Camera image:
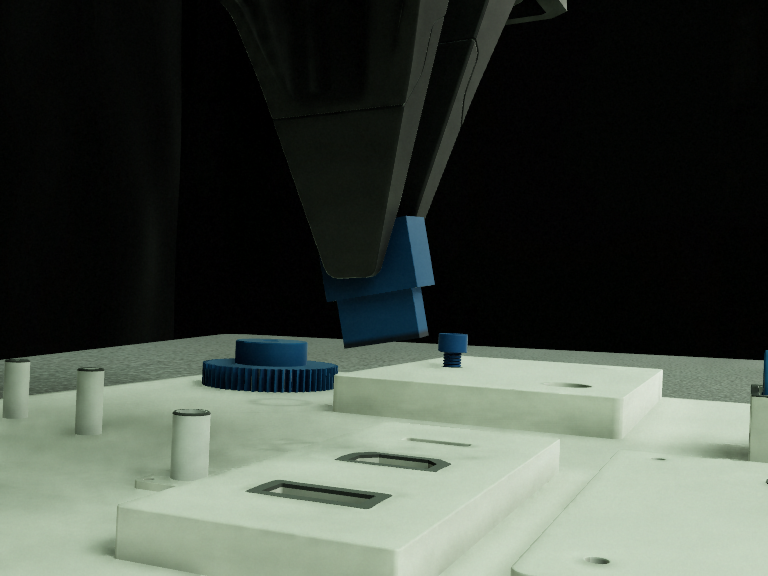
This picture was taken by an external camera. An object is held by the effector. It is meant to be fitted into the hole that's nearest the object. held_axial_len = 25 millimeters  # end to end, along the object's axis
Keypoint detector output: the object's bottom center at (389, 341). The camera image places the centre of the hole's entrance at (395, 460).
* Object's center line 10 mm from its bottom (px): (381, 295)
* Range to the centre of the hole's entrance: 19.5 cm
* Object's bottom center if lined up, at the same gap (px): (400, 341)
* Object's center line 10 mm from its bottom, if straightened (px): (390, 295)
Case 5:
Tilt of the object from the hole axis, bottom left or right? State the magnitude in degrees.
Right, 11.6°
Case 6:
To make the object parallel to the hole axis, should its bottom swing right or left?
Left
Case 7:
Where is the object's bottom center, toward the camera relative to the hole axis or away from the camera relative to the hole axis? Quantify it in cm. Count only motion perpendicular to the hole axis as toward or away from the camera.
0.0 cm
